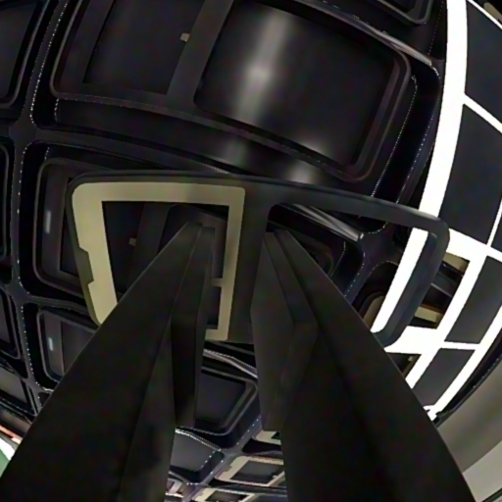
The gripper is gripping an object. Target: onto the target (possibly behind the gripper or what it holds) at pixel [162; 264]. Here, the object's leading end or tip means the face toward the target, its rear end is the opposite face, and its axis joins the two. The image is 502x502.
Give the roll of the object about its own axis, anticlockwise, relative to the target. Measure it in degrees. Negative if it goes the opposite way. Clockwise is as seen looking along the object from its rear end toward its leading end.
14.6
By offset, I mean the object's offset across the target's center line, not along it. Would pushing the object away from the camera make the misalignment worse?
No
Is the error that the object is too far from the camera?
No
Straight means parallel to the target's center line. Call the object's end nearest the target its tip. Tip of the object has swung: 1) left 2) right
1
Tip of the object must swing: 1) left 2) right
2
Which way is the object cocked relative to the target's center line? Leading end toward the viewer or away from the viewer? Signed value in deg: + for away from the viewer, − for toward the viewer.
-6.4
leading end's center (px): (266, 268)
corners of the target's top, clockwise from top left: (39, 154), (344, 253), (278, 363), (32, 279)
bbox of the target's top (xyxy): [32, 154, 344, 363]
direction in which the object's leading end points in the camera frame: [0.03, -0.61, 0.79]
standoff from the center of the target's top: 10.9 mm
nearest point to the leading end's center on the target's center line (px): (152, 280)
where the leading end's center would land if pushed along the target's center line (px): (263, 253)
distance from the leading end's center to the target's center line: 32.1 mm
